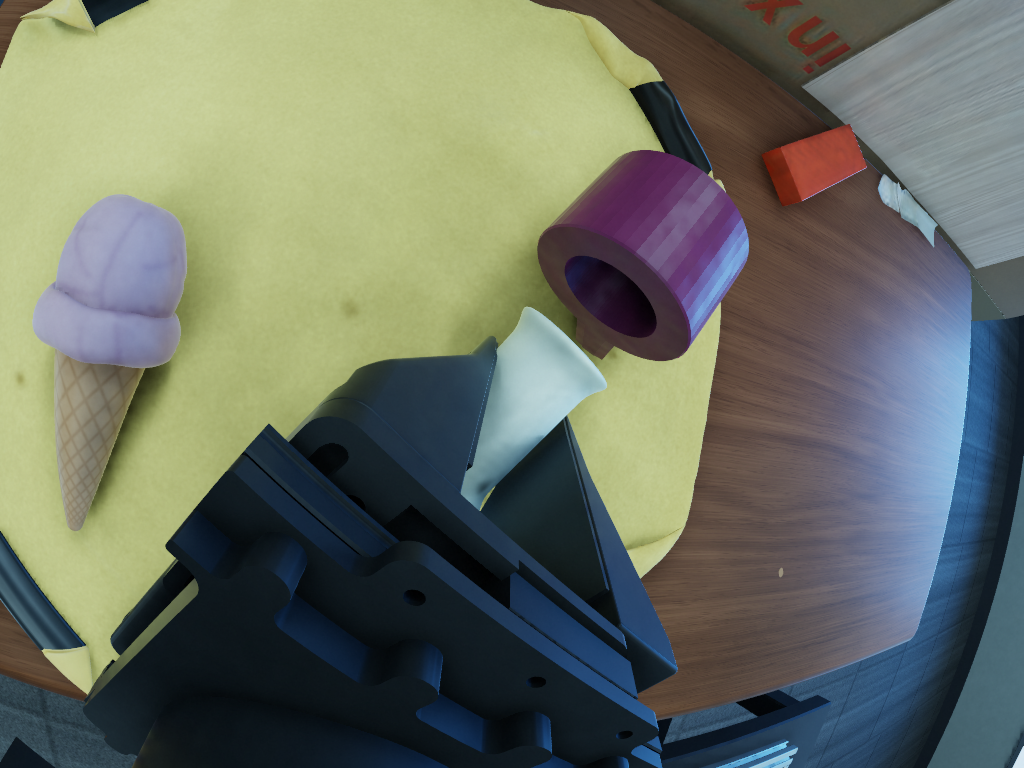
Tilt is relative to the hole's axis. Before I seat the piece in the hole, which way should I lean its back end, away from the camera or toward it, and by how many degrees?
Toward the camera, by 14 degrees.

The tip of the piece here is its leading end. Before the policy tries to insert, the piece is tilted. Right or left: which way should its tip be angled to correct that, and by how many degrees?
Left, 5 degrees
